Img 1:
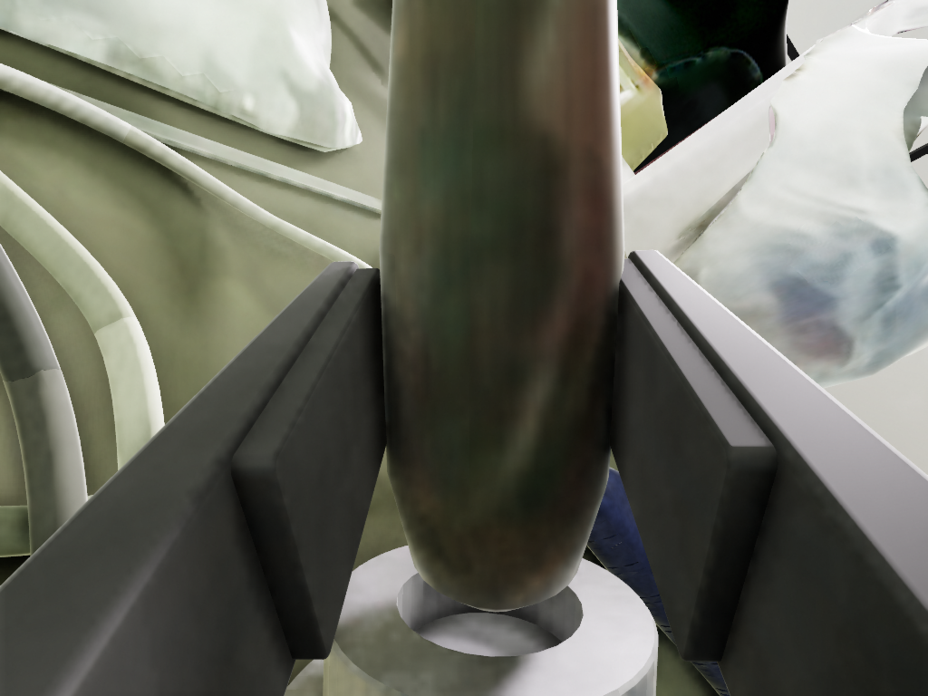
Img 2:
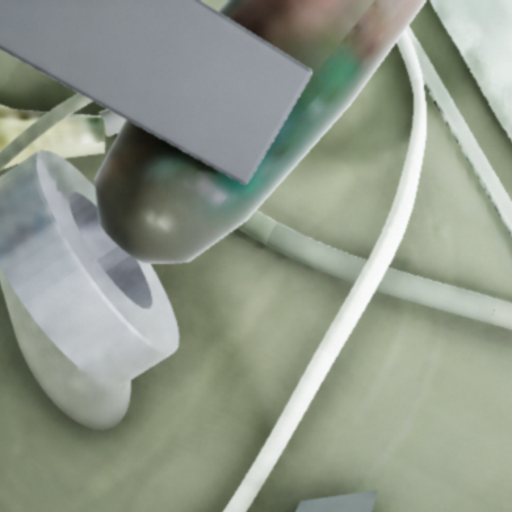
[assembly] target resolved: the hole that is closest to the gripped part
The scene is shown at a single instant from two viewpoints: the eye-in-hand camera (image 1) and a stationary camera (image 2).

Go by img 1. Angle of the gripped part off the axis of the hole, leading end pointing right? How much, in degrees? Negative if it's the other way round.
0.9

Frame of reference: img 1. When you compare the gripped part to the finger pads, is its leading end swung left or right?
left

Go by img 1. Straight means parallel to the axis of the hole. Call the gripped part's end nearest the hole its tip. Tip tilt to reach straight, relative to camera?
14.7° toward the camera.

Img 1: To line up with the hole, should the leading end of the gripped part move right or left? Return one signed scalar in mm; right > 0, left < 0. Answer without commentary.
-0.7
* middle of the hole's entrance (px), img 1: (489, 599)
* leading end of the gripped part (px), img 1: (494, 583)
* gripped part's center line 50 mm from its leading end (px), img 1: (499, 269)
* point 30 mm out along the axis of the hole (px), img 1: (495, 412)
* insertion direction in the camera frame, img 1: [-0.03, 1.00, 0.03]
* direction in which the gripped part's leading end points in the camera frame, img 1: [0.00, 0.96, 0.28]
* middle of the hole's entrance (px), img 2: (112, 250)
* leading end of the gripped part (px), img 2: (121, 244)
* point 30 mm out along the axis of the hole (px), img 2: (229, 172)
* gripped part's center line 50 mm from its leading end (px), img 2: (281, 61)
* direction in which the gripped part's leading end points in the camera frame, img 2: [-0.67, 0.71, 0.22]
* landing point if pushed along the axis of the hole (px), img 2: (111, 251)
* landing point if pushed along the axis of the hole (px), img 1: (493, 599)
